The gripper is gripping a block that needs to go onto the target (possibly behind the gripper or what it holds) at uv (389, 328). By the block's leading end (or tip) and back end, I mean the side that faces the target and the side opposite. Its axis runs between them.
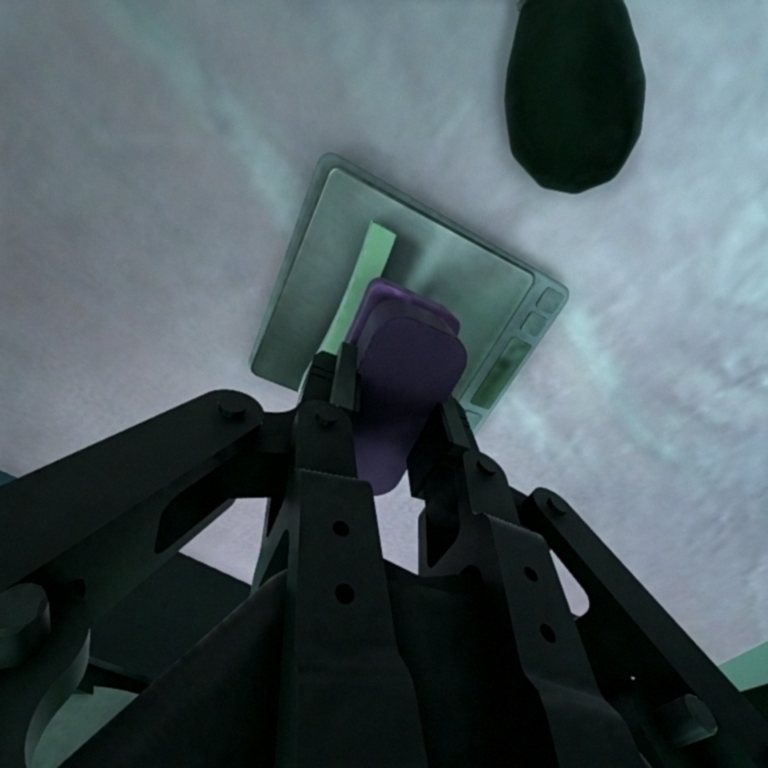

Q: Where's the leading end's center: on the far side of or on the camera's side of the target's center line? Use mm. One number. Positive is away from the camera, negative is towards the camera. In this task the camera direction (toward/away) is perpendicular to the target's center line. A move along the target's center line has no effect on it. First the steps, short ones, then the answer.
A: Leading end at [377, 365], target at [389, 328]
Gap along the axis ≈ 30.0 mm
Pushed straight on, it lands at [374, 339]
Its miss has a component of 8.3 px away from the camera
Scale that way ≈ 2.06 px/mm
Offset = 8.3 / 2.06 = 4.0 mm
So: 4.0

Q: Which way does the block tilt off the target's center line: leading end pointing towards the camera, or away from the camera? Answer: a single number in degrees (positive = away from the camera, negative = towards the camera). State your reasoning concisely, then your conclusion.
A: Leading end at [377, 365]
30 mm back along its center line: [383, 401]
If it were straight, that would be at [381, 402]
The difference has a component of 0.9 px towards the camera
At about 2.73 px/mm, that's 0.9 / 2.73 = 0.3 mm
Its back end leans asin(0.3 / 30) = 1° that way, so its leading end points away from the camera
So: 1

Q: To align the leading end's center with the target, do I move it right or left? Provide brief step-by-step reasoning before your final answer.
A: Leading end at [377, 365], target at [389, 328]
Gap along the axis ≈ 30.0 mm
Pushed straight on, it lands at [374, 339]
Its miss has a component of 16.1 px left
Scale that way ≈ 2.16 px/mm
Offset = 16.1 / 2.16 = 7.5 mm
So: right

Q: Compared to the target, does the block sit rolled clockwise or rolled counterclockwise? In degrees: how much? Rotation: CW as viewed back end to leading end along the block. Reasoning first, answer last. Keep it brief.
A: Across its leading end, its midline runs from [339, 350] to [413, 379]
Matched to the target, that would run from [339, 349] to [413, 380]
So it's rolled about 1° counterclockwise
So: counterclockwise, 1°

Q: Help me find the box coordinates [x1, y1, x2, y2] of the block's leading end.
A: [311, 272, 451, 439]

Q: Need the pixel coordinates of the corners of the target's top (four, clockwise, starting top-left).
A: [326, 157], [541, 276], [432, 445], [247, 376]

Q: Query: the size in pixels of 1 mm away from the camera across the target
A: 2.1

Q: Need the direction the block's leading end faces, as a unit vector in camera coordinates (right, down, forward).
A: [-0.08, -0.43, 0.90]

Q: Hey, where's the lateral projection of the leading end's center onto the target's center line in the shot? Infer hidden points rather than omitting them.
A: [394, 352]
